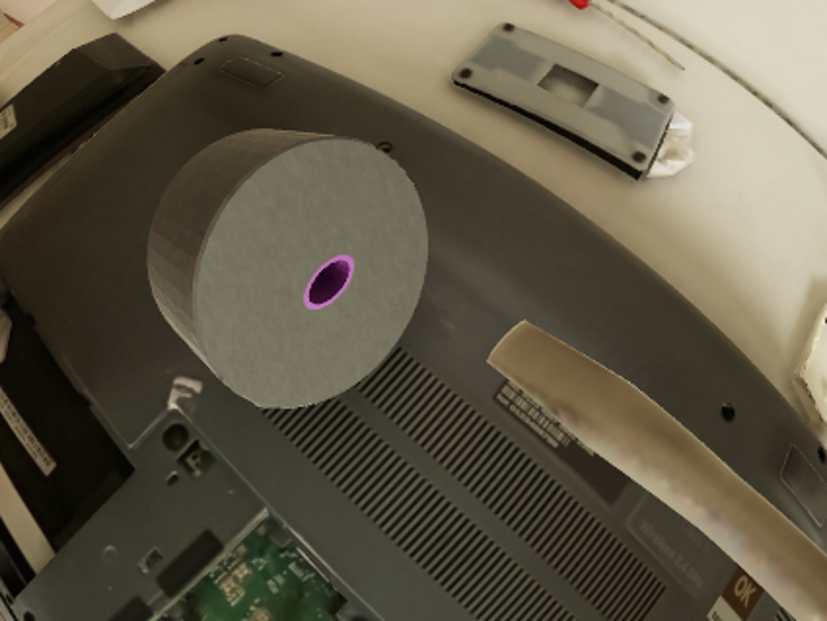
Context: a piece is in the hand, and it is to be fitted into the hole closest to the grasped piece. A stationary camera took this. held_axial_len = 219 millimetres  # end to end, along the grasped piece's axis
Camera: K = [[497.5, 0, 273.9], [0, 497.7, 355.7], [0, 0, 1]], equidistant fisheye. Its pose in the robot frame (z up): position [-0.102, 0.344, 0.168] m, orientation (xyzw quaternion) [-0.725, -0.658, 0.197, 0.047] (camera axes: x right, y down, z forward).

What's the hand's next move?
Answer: Swing the piece's rear end 5 deg up in the image, pivoting on its leading end. Move the piece 4 mm down in the image and 1 mm towards the camera. Then push it straight in.

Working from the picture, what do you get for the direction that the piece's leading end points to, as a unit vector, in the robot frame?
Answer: [-0.74, -0.54, -0.40]

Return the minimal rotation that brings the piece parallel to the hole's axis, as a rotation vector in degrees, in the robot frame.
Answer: [0, -3, 4]

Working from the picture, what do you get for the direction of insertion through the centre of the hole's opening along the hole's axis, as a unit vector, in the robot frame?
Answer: [-0.68, -0.58, -0.44]
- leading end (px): (505, 340)
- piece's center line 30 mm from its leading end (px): (704, 485)
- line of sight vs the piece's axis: 63 deg
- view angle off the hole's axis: 42 deg
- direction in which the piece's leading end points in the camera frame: [-0.47, -0.50, 0.73]
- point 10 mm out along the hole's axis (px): (368, 302)
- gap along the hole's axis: 33 mm
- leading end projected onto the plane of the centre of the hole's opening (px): (345, 262)
